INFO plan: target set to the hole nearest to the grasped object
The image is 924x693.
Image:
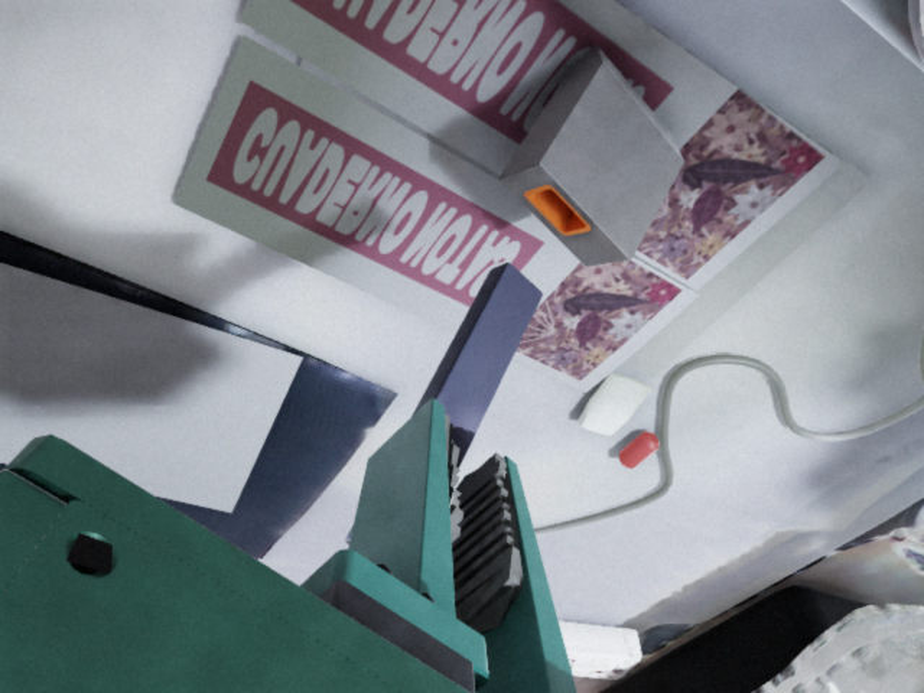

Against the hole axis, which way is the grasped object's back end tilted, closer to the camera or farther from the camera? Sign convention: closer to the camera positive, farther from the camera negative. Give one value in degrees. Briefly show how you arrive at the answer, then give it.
Leading end at (517, 280)
30 mm back along its center line: (476, 359)
If it were straight, that would be at (468, 361)
The difference has a component of 4.5 px closer to the camera
At about 1.04 px/mm, that's 4.5 / 1.04 = 4.3 mm
Its back end leans asin(4.3 / 30) = 8° that way, so its leading end points farther from the camera
Final answer: 8
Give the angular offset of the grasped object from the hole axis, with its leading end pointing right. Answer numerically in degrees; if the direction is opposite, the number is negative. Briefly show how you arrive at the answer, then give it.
Leading end at (517, 280)
30 mm back along its center line: (476, 359)
If it were straight, that would be at (468, 361)
The difference has a component of 6.1 px right
At about 3.46 px/mm, that's 6.1 / 3.46 = 1.8 mm
Its back end leans asin(1.8 / 30) = 3° that way, so its leading end points left
Final answer: -3
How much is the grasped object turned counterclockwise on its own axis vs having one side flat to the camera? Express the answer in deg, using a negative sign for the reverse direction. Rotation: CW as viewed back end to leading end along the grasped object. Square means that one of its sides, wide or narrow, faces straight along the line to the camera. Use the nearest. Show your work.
Across its leading end, its midline runs from (498, 264) to (535, 297)
Square to the camera, that would run from (493, 269) to (540, 292)
So it's rolled about 26° clockwise
Final answer: -26
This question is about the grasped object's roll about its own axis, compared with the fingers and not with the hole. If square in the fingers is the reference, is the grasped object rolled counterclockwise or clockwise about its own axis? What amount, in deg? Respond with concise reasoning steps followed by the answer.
Across its leading end, its midline runs from (498, 264) to (535, 297)
Square in the fingers, that would run from (498, 264) to (535, 296)
So it's rolled about 2° clockwise
Final answer: 2° clockwise
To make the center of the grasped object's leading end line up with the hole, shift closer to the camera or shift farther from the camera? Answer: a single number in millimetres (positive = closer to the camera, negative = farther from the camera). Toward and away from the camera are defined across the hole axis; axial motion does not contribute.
-2.5
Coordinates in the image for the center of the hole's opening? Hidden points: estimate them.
(557, 211)
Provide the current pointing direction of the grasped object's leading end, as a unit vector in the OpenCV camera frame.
[0.42, -0.79, 0.44]
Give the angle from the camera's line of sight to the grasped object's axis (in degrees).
57
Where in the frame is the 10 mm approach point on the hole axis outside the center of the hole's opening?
(543, 235)
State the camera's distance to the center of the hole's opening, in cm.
23.2 cm
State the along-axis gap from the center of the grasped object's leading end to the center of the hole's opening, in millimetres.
29.4
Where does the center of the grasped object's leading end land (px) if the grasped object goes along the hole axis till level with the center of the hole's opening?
(560, 208)
